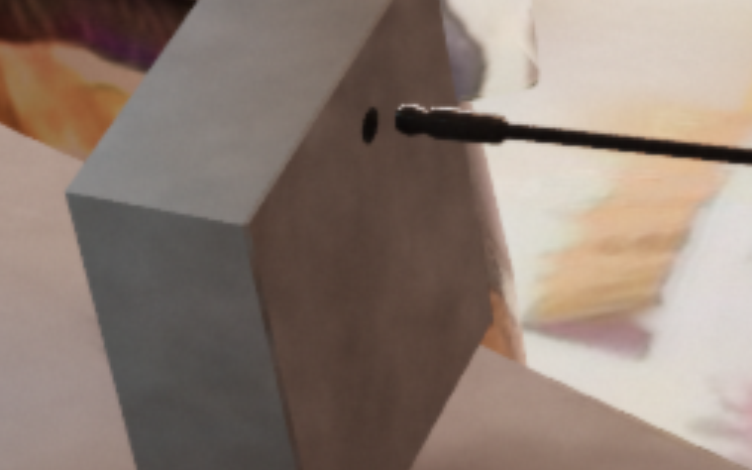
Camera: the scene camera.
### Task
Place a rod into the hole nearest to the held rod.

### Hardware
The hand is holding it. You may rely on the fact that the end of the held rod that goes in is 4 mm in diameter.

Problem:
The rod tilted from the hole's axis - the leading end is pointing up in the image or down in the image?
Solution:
Down
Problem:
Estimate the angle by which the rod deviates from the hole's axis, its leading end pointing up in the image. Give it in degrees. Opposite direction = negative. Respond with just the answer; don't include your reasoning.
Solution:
-3
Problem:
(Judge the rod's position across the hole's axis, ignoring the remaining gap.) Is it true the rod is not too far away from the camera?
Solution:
Yes
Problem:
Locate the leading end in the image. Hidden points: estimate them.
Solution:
(396, 119)
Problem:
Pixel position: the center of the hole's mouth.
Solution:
(370, 125)
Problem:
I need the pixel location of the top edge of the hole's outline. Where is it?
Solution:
(373, 106)
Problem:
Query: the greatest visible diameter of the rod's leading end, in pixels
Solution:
31
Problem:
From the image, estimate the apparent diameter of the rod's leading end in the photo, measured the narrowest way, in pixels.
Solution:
12
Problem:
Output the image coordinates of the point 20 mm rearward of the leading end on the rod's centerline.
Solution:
(552, 135)
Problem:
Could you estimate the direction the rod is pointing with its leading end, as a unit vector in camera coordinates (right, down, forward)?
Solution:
[-0.93, -0.09, 0.36]
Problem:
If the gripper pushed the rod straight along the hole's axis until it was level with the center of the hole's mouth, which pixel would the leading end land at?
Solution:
(349, 110)
